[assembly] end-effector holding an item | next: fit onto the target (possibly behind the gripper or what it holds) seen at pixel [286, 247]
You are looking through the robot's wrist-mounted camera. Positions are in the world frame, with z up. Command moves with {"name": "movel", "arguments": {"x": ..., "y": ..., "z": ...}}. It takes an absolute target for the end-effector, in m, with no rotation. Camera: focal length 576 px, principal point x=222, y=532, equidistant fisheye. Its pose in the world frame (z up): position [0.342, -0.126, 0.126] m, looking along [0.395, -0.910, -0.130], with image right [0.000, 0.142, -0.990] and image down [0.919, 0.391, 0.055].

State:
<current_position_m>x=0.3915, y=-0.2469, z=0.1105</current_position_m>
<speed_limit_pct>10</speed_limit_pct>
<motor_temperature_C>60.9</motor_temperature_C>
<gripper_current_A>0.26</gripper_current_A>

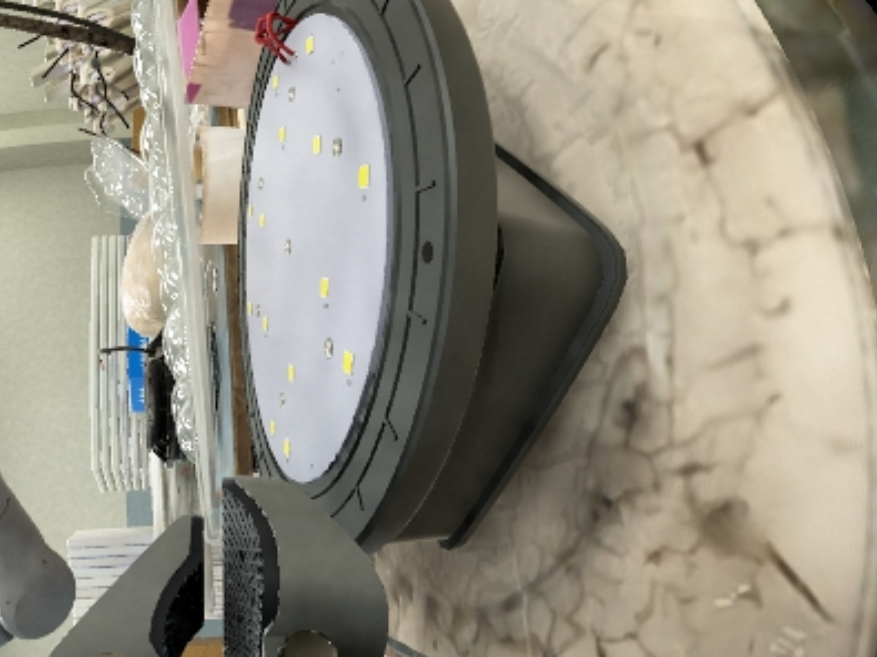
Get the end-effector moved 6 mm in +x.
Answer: {"name": "movel", "arguments": {"x": 0.3975, "y": -0.2469, "z": 0.1105}}
